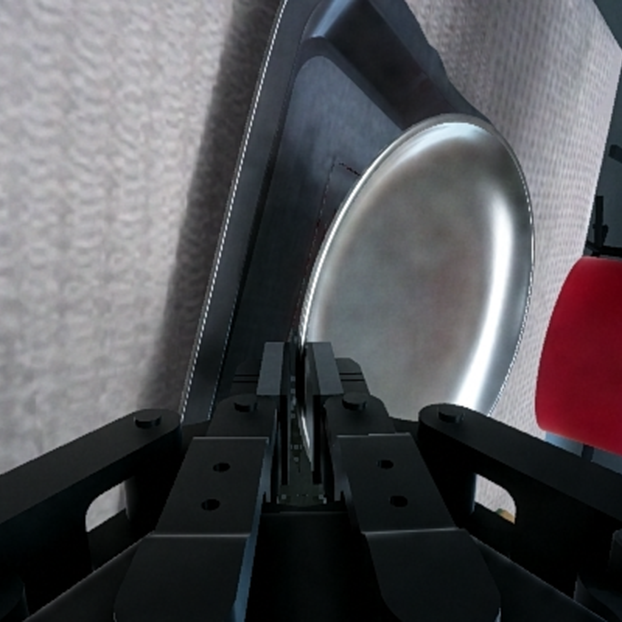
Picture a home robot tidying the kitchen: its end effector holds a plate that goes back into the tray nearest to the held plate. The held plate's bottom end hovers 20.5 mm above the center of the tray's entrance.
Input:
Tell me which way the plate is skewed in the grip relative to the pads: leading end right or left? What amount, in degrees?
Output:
Left, 42°
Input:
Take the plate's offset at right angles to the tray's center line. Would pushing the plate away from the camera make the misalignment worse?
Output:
No
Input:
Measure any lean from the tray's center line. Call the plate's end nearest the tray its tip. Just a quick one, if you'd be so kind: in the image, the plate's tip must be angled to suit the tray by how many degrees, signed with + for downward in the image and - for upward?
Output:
+2°
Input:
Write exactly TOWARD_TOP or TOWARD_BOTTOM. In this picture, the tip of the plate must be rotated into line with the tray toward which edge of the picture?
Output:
TOWARD_BOTTOM
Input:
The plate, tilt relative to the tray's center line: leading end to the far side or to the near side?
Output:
Far side
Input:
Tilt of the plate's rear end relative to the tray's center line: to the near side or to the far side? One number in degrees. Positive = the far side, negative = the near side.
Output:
-7
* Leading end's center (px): [412, 314]
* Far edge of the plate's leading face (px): [476, 338]
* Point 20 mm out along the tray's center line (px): [408, 383]
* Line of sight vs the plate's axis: 57°
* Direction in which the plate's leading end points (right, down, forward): [-0.70, -0.22, 0.68]
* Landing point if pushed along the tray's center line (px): [365, 303]
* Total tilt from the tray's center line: 7°
